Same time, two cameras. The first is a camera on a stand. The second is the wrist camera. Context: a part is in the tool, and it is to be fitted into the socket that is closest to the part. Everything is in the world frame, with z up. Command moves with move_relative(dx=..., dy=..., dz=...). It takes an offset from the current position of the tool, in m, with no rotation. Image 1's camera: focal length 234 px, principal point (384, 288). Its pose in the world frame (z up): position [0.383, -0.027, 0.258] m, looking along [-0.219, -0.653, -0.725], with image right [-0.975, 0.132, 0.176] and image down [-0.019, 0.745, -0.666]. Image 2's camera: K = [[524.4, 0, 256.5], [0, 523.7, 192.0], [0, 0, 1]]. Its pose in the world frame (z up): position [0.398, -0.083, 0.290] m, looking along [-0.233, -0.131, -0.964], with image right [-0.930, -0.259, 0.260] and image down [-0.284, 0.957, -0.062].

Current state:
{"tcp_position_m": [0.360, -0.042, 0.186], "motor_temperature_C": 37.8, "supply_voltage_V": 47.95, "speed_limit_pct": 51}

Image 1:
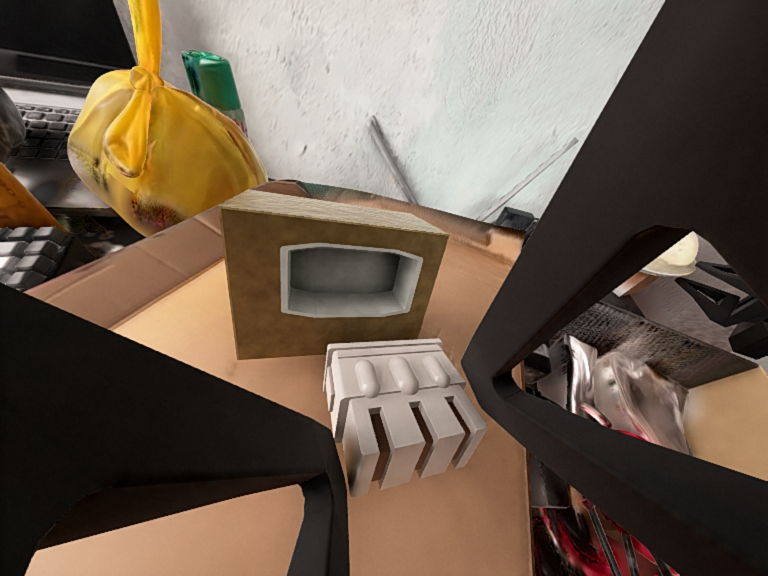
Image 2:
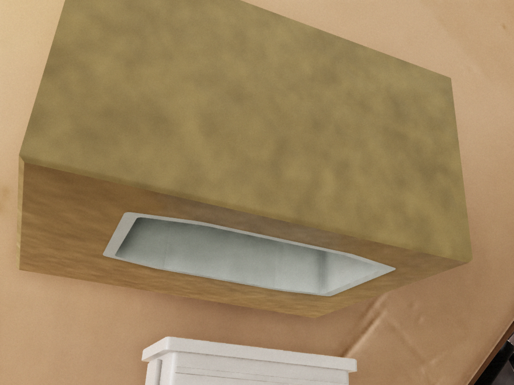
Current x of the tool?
0.360
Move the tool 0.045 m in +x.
move_relative(dx=0.045, dy=0.000, dz=0.000)
